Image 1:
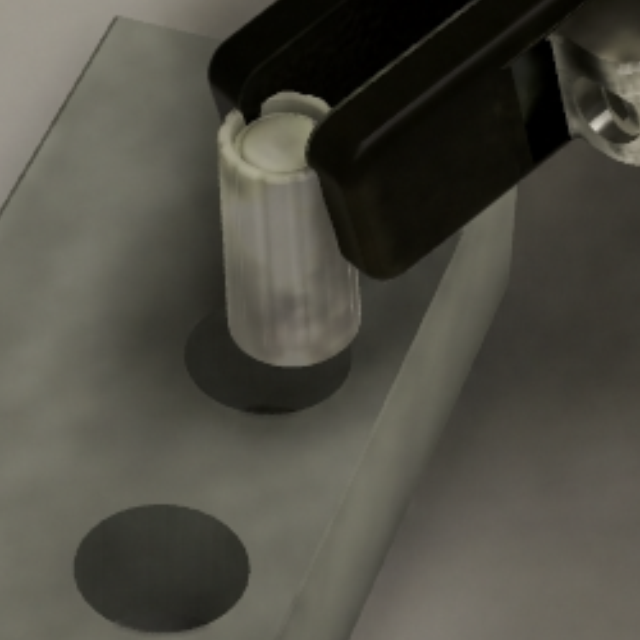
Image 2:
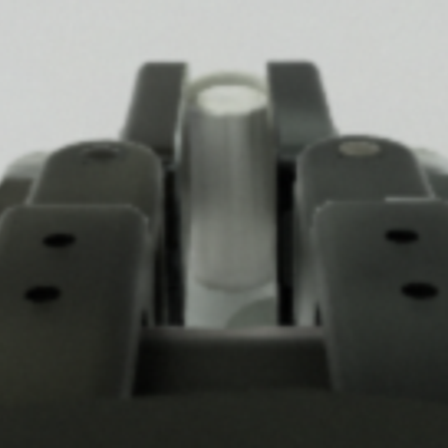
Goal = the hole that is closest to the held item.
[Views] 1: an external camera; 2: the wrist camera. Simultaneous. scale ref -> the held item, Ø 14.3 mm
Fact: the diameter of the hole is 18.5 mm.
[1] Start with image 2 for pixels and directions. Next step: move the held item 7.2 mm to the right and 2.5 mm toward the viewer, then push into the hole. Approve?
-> No. Swing the held item's rear end 6° toward the viewer, pivoting on its bottom. Then make that move, and guide it straight in.
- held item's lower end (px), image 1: [294, 319]
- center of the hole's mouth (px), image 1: [268, 355]
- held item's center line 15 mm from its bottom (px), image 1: [287, 222]
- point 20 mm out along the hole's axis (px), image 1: [272, 221]
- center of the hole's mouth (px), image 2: [285, 338]
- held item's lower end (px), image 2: [234, 264]
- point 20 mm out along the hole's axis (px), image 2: [285, 232]
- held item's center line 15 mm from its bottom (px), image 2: [231, 174]
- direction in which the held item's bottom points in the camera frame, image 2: [0.04, 0.85, 0.52]
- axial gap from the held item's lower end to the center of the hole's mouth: 12.3 mm
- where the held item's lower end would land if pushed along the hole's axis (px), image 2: [236, 327]
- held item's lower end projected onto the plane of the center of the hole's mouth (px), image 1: [291, 401]
